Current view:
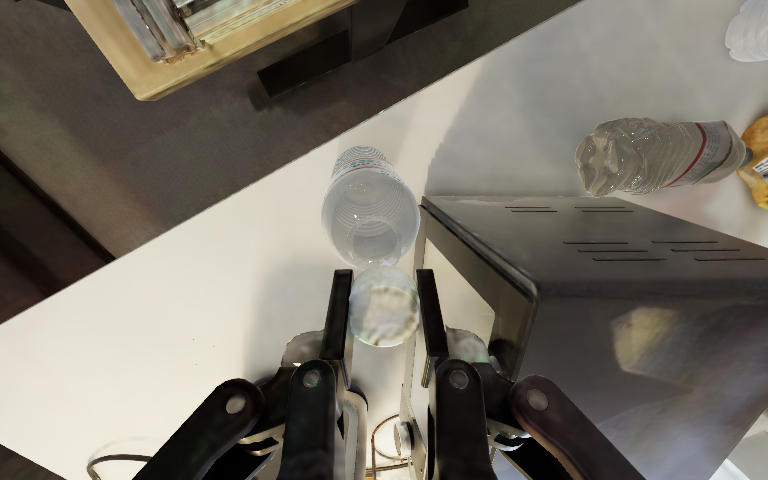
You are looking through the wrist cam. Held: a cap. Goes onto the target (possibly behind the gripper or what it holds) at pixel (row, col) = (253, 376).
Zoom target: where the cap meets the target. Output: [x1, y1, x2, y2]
[290, 200, 440, 350]
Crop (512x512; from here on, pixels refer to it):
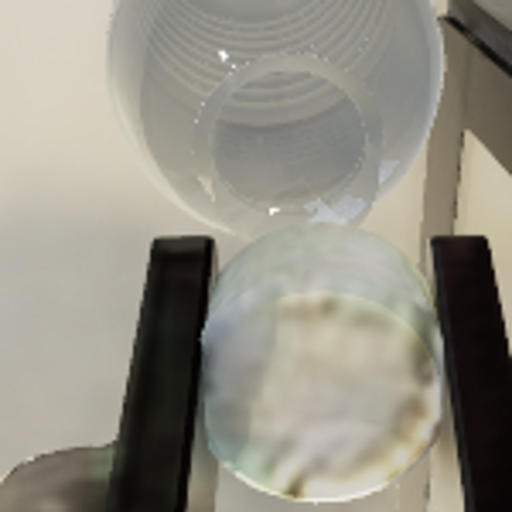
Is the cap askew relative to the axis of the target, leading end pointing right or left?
right
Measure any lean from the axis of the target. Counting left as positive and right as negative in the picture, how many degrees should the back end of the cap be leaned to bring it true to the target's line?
-4°
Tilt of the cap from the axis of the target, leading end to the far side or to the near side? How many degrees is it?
far side, 7°
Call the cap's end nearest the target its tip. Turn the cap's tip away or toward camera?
toward
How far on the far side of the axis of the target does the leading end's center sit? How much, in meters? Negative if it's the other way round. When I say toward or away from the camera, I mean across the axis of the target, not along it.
+0.002
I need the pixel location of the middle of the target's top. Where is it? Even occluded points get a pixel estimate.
(296, 183)
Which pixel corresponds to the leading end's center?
(319, 331)
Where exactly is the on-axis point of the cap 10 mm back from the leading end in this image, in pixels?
(320, 377)
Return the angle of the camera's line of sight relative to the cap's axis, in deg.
29°
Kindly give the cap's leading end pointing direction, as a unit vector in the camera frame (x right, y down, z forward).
[-0.01, -0.30, 0.95]
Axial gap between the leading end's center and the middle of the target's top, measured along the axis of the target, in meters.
0.034 m
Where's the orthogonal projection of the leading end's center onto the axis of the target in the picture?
(320, 316)
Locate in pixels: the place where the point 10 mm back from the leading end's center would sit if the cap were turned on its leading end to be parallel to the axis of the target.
(329, 386)
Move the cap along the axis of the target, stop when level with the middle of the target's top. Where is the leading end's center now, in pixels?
(296, 196)
